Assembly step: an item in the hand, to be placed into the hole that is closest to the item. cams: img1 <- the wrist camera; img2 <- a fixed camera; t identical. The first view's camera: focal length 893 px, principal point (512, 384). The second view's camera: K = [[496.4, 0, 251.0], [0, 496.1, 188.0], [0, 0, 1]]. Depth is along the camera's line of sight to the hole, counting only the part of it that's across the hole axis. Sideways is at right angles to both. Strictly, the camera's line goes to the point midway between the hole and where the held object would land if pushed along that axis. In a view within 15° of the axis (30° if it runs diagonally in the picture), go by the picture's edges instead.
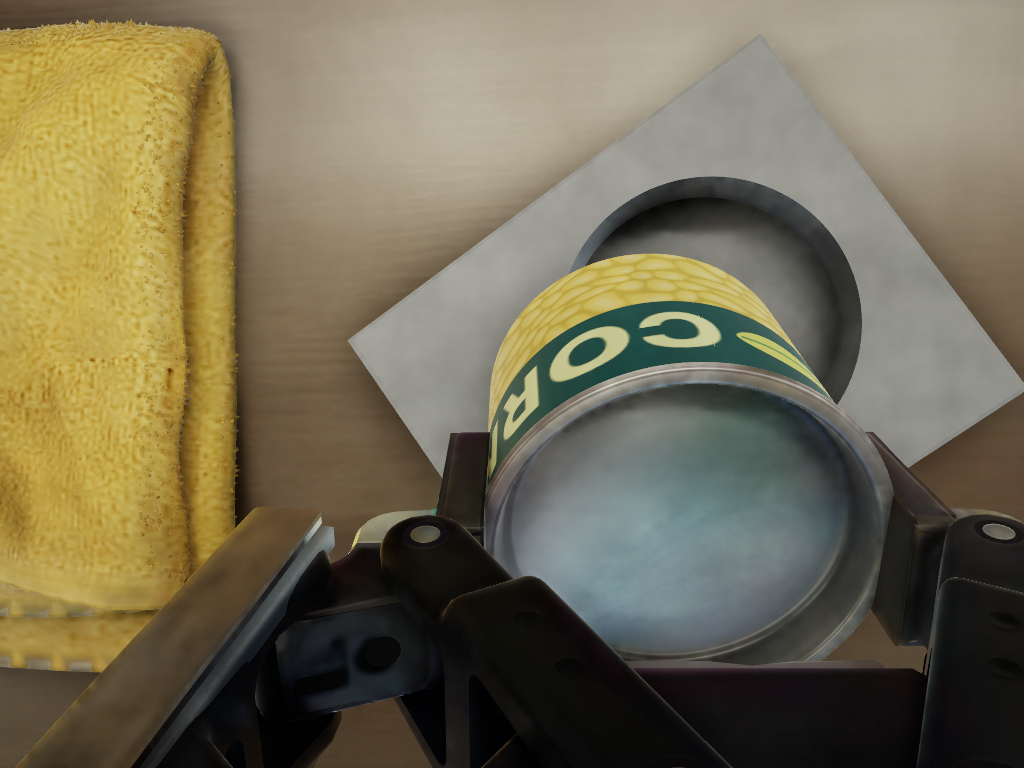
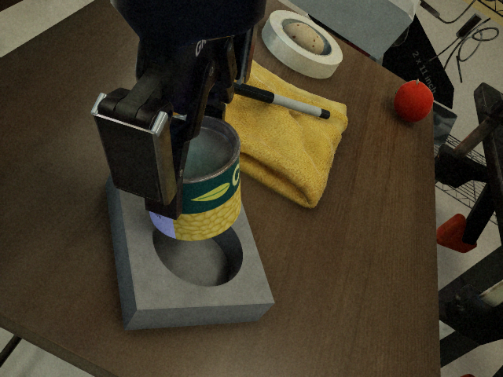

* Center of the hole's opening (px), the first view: (706, 325)
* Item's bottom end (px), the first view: (639, 396)
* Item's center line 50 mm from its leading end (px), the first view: (678, 534)
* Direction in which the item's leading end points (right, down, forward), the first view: [0.00, -0.44, 0.90]
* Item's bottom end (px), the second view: (195, 205)
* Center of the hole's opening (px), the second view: (199, 243)
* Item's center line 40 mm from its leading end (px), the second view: (190, 163)
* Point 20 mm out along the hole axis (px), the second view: (210, 227)
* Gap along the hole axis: 15 mm
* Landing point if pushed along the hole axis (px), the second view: (187, 218)
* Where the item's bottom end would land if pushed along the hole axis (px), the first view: (639, 394)
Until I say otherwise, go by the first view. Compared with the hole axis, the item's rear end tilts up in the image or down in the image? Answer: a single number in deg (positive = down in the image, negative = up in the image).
25
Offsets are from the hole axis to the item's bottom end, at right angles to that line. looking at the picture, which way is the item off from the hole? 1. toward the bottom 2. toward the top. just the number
1
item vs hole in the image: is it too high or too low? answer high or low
low
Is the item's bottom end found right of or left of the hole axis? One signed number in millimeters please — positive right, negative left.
-15
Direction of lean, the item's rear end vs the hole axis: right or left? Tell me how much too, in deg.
Right, 7°
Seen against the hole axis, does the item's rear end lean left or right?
Right
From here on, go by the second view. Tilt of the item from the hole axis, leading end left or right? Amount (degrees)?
Right, 25°
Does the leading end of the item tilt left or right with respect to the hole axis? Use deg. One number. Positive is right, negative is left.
25
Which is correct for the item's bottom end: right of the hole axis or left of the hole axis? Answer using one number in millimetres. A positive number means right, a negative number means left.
-17
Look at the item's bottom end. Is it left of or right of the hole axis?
Left
